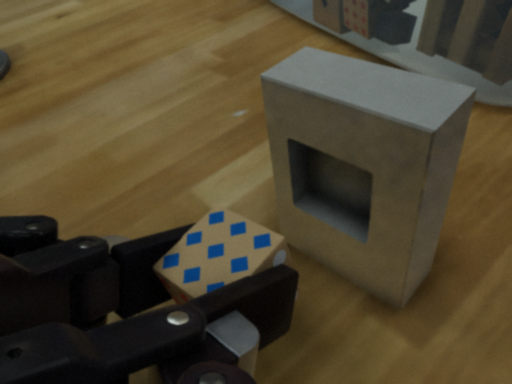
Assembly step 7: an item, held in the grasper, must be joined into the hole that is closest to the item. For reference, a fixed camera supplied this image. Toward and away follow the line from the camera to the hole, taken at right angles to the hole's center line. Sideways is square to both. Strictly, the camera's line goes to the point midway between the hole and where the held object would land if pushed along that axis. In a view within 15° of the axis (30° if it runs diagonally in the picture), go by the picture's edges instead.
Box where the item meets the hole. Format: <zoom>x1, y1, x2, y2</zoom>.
<zoom>200, 70, 480, 350</zoom>
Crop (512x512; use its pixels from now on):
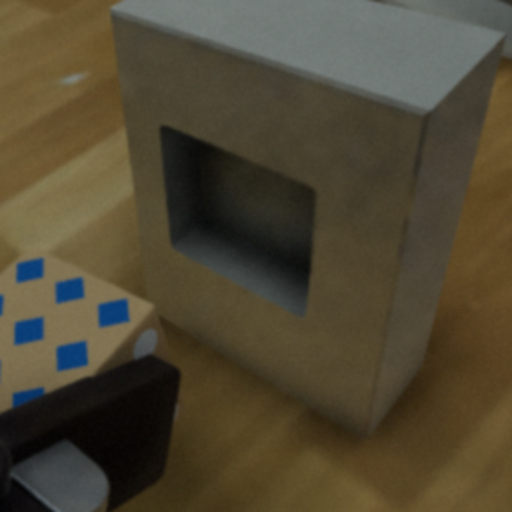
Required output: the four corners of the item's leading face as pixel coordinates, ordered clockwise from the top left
(34, 239), (158, 303), (190, 408), (78, 340)
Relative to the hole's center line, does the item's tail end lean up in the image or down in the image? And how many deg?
Down, 3°
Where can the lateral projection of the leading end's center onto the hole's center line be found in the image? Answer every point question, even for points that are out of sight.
(133, 315)
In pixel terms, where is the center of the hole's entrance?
(233, 222)
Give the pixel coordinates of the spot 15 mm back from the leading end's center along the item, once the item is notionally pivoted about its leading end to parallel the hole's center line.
(55, 378)
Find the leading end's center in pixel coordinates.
(113, 324)
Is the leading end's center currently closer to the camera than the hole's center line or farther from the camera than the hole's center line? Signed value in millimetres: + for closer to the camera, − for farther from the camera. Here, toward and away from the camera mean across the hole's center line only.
-9
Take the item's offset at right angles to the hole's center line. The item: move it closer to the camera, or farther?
Closer
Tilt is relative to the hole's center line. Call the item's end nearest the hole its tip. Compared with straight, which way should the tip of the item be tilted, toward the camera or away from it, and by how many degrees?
Away from the camera, 4°
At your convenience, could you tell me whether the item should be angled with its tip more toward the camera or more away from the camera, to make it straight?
Away
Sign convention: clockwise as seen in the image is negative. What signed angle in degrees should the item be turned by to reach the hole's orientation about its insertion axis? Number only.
-5
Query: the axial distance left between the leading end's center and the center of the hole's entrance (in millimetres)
29 mm
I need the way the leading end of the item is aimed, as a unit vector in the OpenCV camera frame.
[0.66, -0.62, 0.43]
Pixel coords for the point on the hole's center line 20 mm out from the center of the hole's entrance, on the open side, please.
(166, 284)
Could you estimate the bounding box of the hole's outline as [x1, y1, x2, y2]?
[158, 122, 316, 320]
